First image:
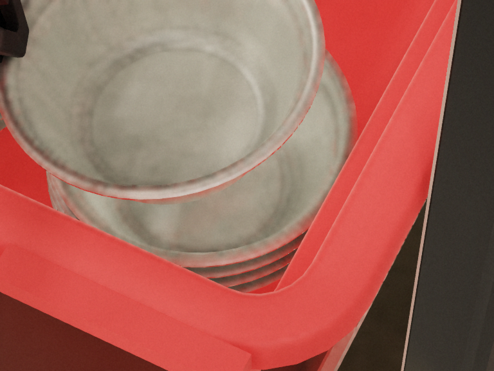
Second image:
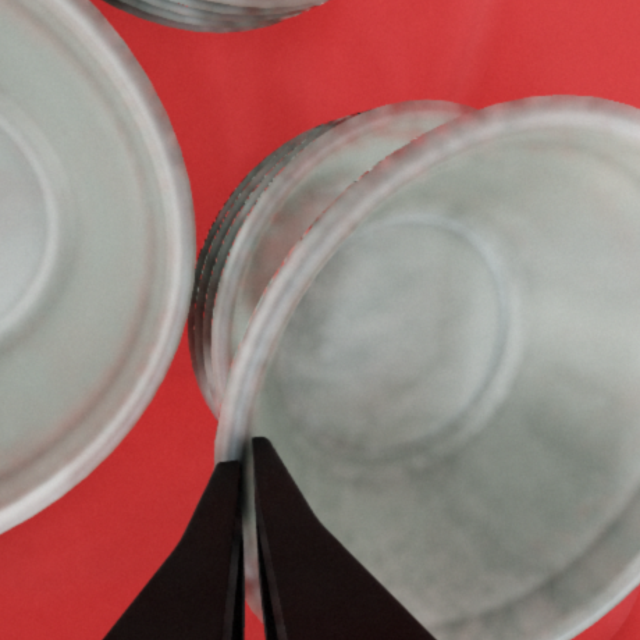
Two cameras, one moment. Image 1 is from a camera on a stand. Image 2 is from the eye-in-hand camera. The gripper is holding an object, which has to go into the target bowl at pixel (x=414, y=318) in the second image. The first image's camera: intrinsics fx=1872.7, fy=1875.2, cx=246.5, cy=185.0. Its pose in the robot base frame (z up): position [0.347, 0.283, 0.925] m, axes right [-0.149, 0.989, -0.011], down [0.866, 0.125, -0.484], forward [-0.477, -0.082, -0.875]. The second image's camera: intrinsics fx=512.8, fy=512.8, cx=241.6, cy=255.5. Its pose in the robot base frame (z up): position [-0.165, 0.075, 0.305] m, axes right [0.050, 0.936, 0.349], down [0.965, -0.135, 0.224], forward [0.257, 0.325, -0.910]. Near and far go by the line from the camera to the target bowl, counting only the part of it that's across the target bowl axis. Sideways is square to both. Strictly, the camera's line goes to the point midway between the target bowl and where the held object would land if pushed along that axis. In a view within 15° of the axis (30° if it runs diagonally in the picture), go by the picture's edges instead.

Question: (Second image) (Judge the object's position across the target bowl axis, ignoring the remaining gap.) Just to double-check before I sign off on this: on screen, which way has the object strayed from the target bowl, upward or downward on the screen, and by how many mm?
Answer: Downward, 9 mm
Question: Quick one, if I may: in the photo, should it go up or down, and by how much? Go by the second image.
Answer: Up, 9 mm
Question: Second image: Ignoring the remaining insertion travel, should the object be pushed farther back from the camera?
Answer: Yes.
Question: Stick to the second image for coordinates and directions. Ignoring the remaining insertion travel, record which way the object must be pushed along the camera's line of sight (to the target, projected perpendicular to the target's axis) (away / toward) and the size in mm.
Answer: Away, 8 mm
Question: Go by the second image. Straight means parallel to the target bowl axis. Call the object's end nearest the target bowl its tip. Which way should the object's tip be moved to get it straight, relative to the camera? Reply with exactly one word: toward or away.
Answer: toward
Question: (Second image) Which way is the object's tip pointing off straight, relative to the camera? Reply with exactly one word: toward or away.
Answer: away
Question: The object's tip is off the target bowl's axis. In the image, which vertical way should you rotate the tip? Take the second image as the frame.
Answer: Down
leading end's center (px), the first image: x=173, y=120
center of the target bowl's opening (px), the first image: x=200, y=124
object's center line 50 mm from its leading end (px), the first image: x=159, y=59
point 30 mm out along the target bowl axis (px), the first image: x=198, y=90
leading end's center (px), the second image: x=396, y=339
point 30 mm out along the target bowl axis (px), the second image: x=481, y=352
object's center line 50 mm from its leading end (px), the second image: x=510, y=417
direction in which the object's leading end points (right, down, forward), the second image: [-0.26, -0.22, 0.94]
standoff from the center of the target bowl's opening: 6 mm
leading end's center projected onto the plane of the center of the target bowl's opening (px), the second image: x=385, y=333
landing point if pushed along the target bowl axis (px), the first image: x=174, y=126
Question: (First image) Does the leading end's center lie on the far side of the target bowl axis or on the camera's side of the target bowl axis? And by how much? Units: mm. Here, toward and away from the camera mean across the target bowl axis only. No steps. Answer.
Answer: 0 mm
